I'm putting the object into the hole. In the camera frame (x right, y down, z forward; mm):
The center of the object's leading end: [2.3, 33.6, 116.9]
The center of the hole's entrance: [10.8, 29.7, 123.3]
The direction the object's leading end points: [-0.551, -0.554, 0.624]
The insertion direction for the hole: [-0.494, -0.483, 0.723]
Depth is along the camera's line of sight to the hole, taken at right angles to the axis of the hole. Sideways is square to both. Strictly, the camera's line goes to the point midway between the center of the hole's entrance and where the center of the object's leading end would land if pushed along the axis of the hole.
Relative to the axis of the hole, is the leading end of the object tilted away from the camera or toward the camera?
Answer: Toward
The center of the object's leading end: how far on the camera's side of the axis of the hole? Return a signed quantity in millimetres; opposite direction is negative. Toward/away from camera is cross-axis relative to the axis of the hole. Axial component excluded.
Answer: 5.2
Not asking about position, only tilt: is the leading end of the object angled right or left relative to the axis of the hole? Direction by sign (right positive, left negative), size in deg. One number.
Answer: -0.7
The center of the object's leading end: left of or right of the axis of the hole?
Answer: Left
